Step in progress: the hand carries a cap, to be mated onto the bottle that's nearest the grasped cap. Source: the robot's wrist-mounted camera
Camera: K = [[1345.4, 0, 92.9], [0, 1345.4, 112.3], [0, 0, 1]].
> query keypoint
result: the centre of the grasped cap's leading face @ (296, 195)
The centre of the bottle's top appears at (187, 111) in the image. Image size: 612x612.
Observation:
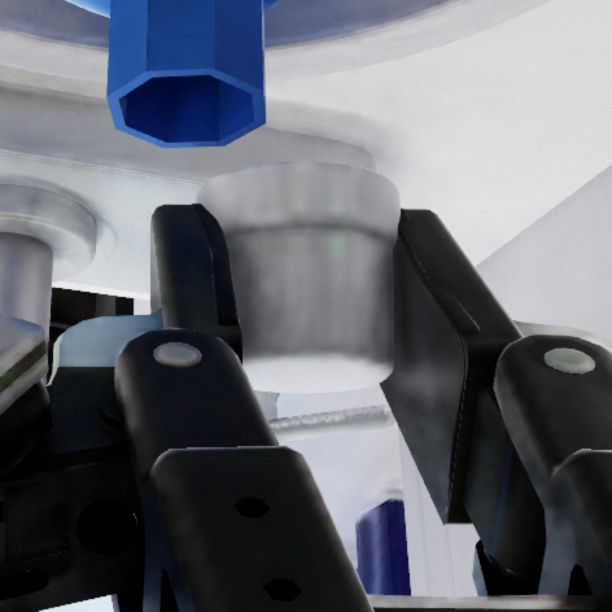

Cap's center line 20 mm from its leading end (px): (302, 352)
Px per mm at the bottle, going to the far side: 4.2
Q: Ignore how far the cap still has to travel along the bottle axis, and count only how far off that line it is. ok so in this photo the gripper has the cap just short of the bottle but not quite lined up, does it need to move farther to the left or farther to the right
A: farther to the left
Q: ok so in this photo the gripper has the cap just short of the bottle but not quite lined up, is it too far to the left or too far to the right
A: too far to the right
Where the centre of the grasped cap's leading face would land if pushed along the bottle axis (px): (294, 154)
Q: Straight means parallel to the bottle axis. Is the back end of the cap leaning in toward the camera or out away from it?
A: away
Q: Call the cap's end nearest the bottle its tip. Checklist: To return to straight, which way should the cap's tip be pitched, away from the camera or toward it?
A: The tip should be pitched 7° away from the camera.
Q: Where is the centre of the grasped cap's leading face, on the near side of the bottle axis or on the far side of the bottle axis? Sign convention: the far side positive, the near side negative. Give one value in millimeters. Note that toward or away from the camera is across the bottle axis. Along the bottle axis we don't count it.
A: 11.6
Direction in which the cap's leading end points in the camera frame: [0.03, -0.92, 0.39]
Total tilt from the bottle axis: 7°
